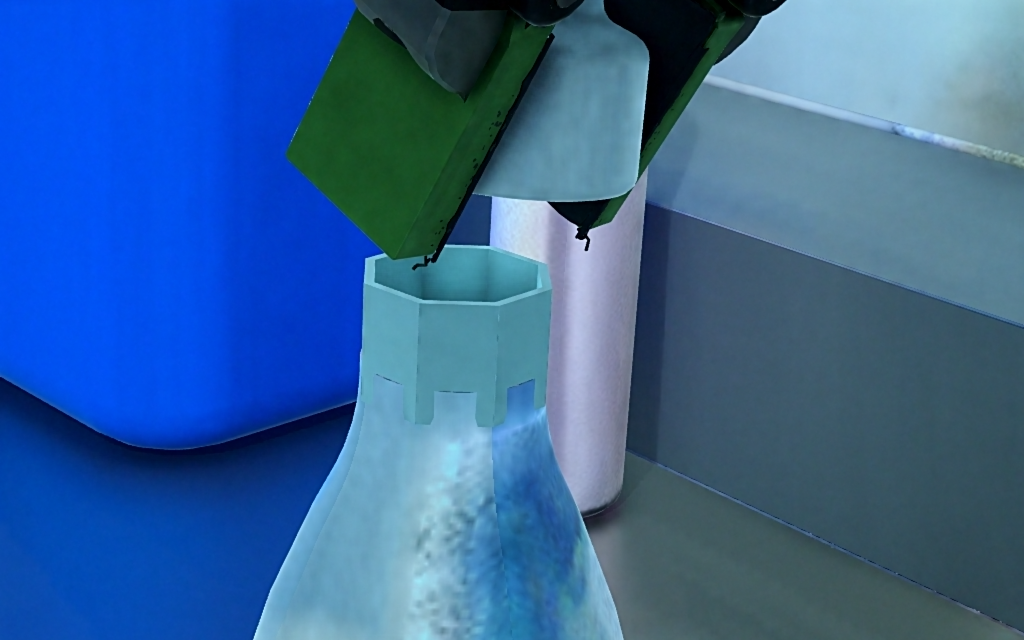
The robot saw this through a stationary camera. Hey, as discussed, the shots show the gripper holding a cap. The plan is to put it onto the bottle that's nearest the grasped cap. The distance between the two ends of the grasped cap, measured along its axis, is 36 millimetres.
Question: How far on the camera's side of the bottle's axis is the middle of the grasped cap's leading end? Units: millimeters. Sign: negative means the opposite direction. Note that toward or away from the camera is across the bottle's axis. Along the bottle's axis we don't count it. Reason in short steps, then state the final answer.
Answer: Bottom at (510, 176), bottle at (457, 272)
Gap along the axis ≈ 18.8 mm
Pushed straight on, it lands at (503, 304)
Its miss has a component of 29.4 px toward the camera
Scale that way ≈ 2.3 px/mm
Offset = 29.4 / 2.3 = 12.8 mm
=> 12.8
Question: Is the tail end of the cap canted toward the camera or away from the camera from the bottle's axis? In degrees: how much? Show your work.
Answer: If it were straight, the cap would be seen about 74° from end-on
It's seen about 79° from end-on
Its tail end leans 79 - 74 = 5° away from the camera, so its bottom points toward the camera
=> 5° away
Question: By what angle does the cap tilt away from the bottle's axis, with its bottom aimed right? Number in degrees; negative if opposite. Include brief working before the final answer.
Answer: Bottom at (510, 176)
10 mm back along its center line: (517, 104)
If it were straight, that would be at (513, 105)
The difference has a component of 3.8 px right
At about 7.35 px/mm, that's 3.8 / 7.35 = 0.5 mm
Its tail end leans asin(0.5 / 10) = 3° that way, so its bottom points left
=> -3
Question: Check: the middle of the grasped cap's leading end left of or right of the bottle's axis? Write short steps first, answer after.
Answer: Bottom at (510, 176), bottle at (457, 272)
Gap along the axis ≈ 18.8 mm
Pushed straight on, it lands at (503, 304)
Its miss has a component of 46.7 px right
Scale that way ≈ 6.94 px/mm
Offset = 46.7 / 6.94 = 6.7 mm
=> right
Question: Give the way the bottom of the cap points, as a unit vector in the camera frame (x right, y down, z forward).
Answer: [-0.10, 0.96, 0.26]
